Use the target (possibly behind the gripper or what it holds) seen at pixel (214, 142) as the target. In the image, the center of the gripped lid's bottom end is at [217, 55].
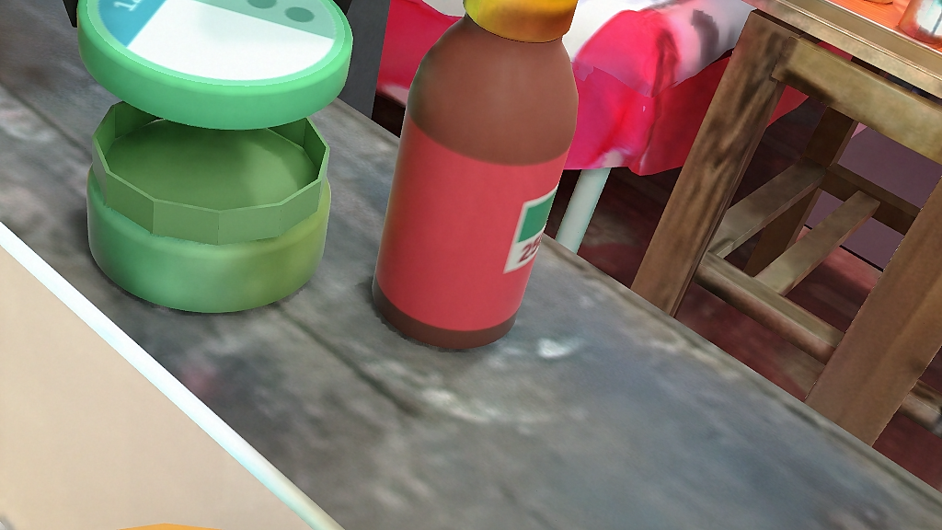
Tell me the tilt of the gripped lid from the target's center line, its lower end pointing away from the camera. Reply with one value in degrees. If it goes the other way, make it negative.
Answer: +3
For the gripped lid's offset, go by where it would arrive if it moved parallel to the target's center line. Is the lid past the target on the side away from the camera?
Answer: Yes
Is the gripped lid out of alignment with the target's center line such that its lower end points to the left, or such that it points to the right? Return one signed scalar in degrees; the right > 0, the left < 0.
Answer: -1
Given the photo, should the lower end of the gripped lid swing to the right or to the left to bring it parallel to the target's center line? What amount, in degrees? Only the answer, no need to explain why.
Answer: right, 1°
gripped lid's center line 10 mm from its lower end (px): [219, 29]
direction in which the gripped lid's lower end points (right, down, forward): [-0.23, 0.72, 0.65]
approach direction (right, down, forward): [-0.20, 0.76, 0.62]
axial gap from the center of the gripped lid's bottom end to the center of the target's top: 30.0 mm
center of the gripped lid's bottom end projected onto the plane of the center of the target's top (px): [213, 129]
